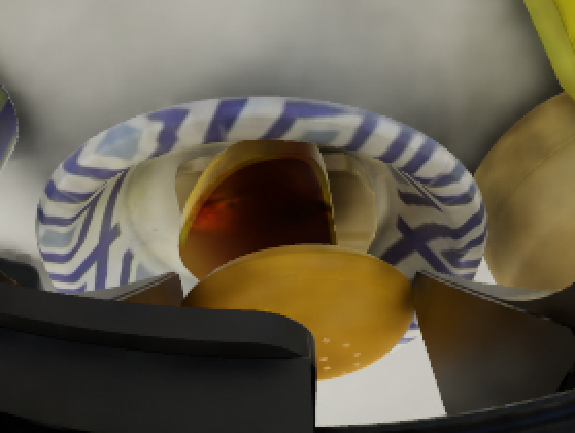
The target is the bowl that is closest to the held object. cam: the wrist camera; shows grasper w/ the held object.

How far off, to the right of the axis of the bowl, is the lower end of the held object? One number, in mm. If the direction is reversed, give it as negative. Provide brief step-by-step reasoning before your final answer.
Leading end at (295, 306), bowl at (263, 289)
Gap along the axis ≈ 7.8 mm
Pushed straight in, it lands at (293, 286)
Its miss has a component of 30.8 px to the right
Scale that way ≈ 3.08 px/mm
Offset = 30.8 / 3.08 = 10.0 mm
=> 10.0
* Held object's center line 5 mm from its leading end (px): (297, 319)
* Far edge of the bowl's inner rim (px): (272, 372)
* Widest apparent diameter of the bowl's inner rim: 394 px
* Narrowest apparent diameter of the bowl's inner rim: 231 px
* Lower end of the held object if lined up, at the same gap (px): (264, 308)
